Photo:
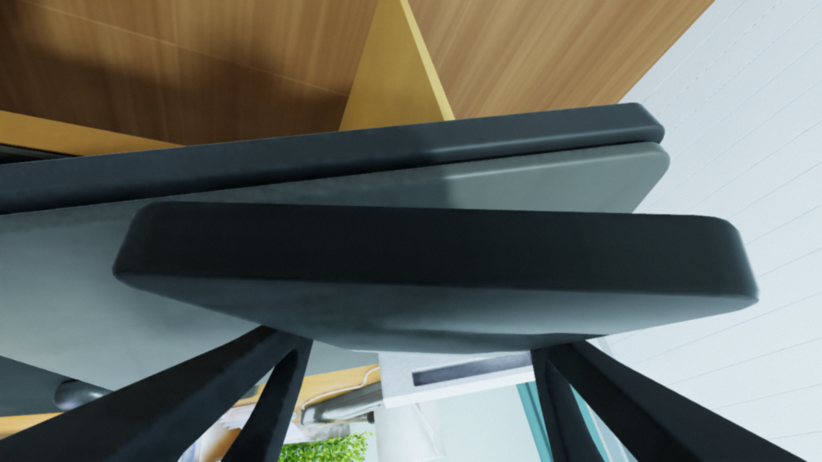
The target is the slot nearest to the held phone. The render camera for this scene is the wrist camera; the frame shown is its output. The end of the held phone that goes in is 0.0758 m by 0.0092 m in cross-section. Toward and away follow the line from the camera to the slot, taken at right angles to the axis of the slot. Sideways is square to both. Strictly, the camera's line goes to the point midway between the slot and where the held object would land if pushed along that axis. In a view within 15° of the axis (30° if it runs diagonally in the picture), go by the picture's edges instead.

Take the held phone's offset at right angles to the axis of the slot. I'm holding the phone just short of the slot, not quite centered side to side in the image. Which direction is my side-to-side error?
Leftward.
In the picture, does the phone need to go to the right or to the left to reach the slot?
It needs to go to the right.
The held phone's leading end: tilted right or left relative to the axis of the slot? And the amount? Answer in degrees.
Left, 4°
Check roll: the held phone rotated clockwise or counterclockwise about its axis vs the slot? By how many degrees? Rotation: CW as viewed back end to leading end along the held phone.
Clockwise, 12°
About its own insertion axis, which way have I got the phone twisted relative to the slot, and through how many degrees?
Clockwise, through 12 degrees.
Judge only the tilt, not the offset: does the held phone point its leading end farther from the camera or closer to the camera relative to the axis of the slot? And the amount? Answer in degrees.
Farther, 14°
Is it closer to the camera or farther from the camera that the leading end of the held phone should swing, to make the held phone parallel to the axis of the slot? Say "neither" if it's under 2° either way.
Closer
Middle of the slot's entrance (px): (474, 366)
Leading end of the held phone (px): (422, 346)
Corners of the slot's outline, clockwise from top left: (410, 369), (532, 347), (538, 364), (413, 386)
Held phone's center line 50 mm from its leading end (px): (422, 337)
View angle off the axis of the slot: 18°
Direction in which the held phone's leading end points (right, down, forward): [0.03, 0.38, 0.92]
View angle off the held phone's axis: 4°
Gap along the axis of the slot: 25.9 mm
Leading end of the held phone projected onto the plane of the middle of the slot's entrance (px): (421, 359)
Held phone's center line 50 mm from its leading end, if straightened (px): (424, 307)
